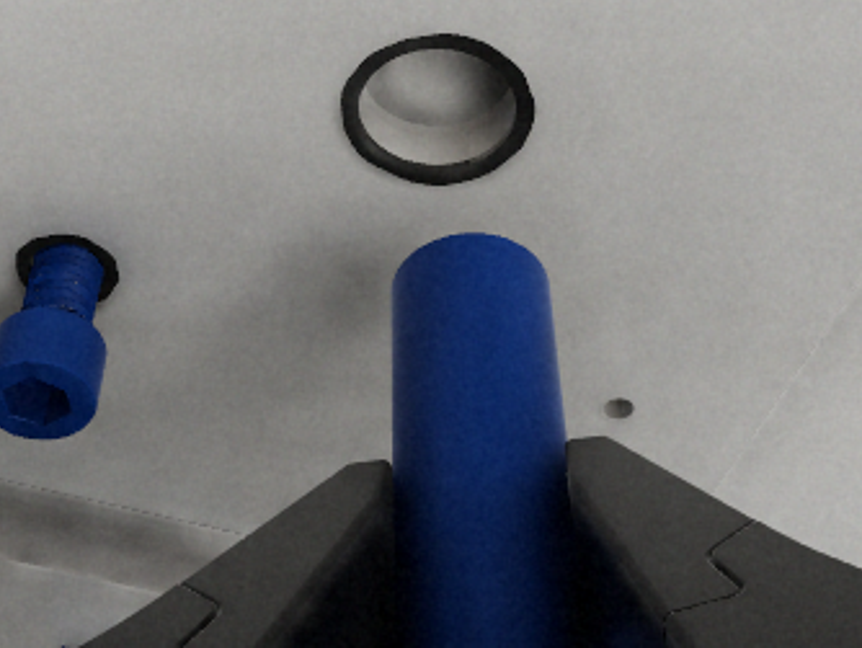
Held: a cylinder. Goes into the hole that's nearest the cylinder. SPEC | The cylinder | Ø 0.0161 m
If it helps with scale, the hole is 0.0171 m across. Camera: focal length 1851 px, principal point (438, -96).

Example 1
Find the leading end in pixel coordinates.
(470, 289)
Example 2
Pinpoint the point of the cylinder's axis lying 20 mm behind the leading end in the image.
(479, 442)
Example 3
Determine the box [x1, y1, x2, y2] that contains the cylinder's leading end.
[391, 229, 549, 346]
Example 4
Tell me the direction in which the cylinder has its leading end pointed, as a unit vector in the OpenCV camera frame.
[-0.03, -0.53, 0.85]
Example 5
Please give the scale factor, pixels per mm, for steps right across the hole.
9.2
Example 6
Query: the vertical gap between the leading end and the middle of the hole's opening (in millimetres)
20
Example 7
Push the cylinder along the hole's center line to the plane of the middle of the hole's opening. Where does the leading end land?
(467, 156)
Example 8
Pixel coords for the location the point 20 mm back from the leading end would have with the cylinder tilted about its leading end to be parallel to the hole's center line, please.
(473, 448)
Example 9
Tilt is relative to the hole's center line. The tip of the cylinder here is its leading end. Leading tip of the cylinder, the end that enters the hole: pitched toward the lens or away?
Away
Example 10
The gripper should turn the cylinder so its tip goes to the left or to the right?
So the tip goes to the right.
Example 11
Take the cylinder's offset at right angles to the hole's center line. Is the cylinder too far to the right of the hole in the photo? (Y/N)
Y
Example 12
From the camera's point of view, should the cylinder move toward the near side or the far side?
Toward the near side.
